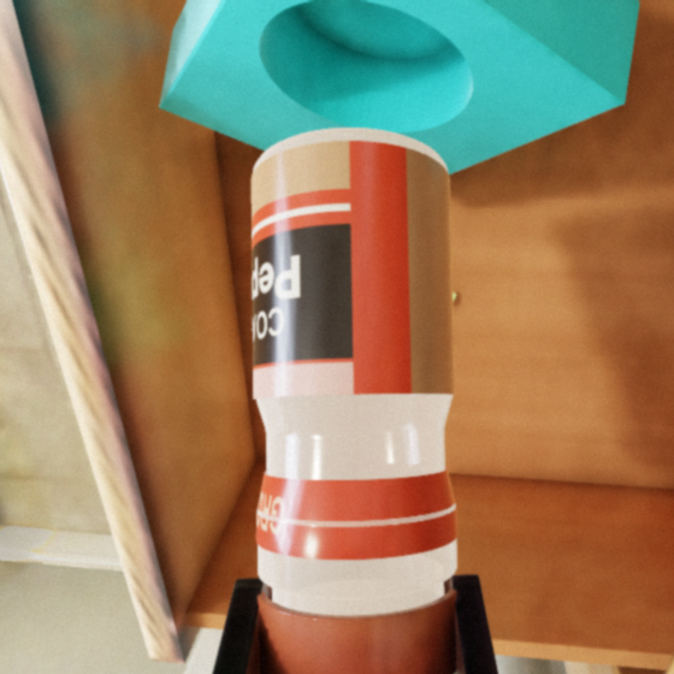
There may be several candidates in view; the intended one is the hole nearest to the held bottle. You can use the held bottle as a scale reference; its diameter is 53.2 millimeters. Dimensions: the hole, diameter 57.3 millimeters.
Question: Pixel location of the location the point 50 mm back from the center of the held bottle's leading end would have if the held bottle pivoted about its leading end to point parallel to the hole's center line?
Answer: x=321, y=351
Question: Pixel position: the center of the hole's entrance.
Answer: x=366, y=77
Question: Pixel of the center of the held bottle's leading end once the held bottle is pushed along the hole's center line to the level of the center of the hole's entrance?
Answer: x=365, y=82
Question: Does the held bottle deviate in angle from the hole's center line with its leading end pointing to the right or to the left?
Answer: Left
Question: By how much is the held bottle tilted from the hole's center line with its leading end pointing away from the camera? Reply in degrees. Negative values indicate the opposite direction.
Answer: +1.7
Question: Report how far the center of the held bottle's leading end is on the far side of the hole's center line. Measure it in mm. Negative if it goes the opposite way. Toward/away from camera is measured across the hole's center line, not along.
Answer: +2.4
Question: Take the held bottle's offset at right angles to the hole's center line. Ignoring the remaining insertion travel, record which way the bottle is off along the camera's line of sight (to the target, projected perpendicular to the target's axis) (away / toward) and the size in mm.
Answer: Away, 2.4 mm
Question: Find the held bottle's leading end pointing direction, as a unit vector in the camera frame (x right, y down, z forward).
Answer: [-0.02, -1.00, 0.05]
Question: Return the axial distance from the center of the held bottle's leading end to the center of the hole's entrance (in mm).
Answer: 24.8 mm
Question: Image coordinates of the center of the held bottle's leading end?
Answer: x=351, y=170
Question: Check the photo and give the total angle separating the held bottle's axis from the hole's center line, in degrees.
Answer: 10.3°
